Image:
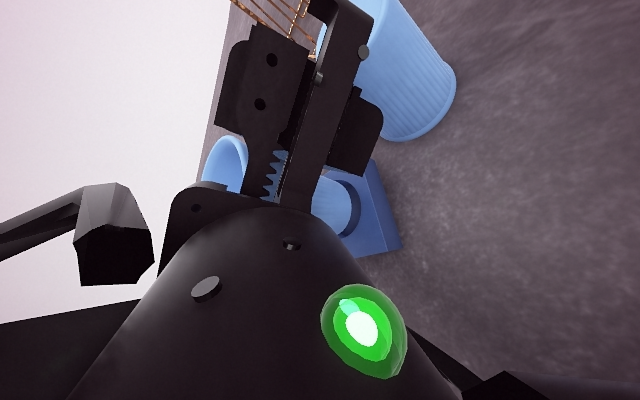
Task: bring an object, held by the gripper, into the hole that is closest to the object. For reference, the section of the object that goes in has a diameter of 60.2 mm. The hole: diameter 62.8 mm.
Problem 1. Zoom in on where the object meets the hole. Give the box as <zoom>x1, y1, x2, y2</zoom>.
<zoom>270, 140, 380, 250</zoom>
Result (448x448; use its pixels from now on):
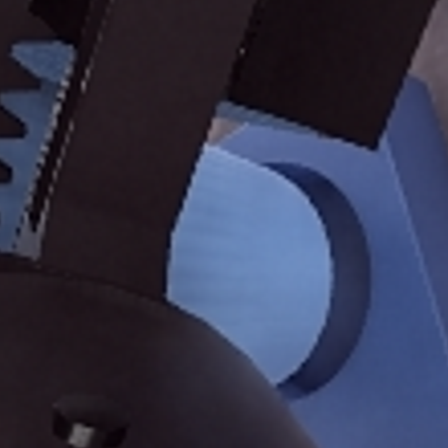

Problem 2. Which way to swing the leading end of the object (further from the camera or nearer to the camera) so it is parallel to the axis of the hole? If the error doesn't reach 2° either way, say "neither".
neither

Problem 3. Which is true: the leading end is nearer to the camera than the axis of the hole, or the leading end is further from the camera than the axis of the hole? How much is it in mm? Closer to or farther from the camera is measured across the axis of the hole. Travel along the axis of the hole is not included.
nearer, 4.9 mm
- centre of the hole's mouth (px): (268, 281)
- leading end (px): (242, 279)
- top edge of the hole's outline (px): (277, 162)
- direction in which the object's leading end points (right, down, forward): [0.70, 0.08, 0.71]
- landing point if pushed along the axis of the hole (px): (283, 282)
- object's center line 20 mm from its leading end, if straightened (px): (182, 274)
